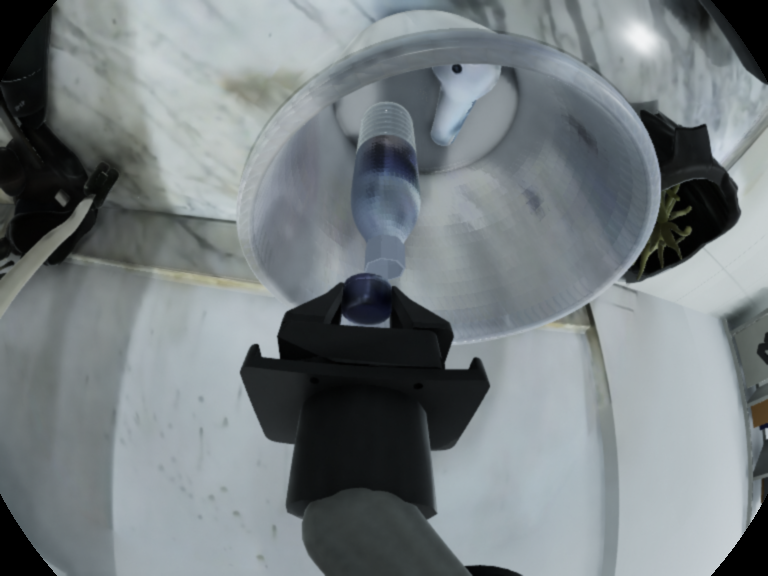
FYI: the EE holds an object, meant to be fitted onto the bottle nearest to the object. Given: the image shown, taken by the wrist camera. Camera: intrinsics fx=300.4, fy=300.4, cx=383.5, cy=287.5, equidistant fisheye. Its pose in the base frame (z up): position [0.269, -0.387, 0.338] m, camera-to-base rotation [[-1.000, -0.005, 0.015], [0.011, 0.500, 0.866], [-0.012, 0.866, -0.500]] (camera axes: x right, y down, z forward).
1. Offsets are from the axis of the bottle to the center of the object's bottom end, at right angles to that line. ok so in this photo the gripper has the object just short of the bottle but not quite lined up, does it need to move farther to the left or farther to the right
farther to the right
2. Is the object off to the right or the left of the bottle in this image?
The left
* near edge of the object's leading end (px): (367, 271)
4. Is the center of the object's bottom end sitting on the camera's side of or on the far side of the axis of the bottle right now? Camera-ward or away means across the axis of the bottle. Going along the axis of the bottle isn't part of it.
far side
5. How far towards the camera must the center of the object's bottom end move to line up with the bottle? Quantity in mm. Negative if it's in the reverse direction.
7
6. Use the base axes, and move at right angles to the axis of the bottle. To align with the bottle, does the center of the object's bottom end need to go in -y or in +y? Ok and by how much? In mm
6 mm -y
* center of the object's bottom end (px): (367, 285)
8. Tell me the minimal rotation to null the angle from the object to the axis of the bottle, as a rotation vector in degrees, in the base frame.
[-6, 0, 0]
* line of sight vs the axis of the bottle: 57°
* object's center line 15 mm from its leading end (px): (366, 303)
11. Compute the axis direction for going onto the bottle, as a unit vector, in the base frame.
[0.00, 0.00, -1.00]
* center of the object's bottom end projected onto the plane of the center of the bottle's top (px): (368, 274)
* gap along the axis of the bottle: 9 mm
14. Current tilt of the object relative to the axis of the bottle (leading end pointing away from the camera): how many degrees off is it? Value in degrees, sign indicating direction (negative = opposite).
6
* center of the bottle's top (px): (384, 269)
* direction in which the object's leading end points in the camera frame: [0.02, -0.81, 0.58]
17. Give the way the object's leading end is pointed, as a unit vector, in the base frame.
[0.00, 0.10, -0.99]
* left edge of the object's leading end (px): (344, 285)
